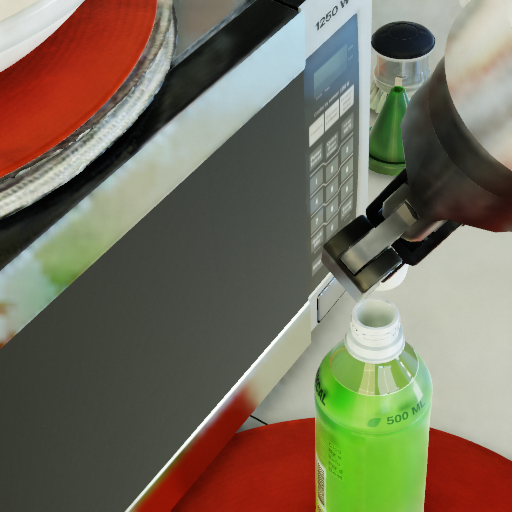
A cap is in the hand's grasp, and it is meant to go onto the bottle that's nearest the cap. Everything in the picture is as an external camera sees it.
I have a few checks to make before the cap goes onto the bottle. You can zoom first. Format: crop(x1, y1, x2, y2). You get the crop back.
crop(290, 200, 440, 350)
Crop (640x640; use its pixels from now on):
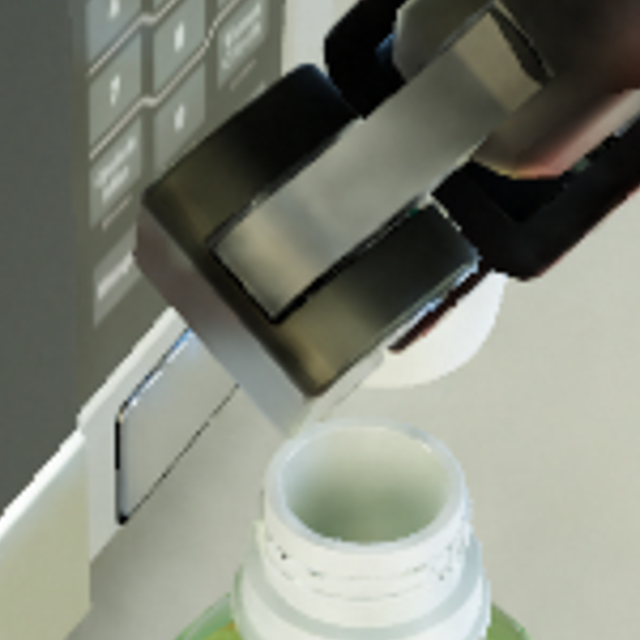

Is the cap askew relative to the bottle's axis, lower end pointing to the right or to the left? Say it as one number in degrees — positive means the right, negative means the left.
-8

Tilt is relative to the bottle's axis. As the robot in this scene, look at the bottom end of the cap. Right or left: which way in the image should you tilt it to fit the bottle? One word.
right

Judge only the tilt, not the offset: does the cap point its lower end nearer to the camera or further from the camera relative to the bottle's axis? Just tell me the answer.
further

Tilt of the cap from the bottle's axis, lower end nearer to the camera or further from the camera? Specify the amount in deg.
11° further

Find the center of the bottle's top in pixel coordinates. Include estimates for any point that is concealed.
(364, 484)

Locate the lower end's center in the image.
(371, 289)

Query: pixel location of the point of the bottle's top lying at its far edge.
(366, 414)

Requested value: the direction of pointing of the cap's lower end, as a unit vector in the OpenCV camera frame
[-0.09, 0.59, 0.80]

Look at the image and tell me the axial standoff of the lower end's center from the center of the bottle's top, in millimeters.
32.9

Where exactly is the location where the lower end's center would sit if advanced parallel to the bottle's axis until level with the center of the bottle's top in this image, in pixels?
(365, 485)
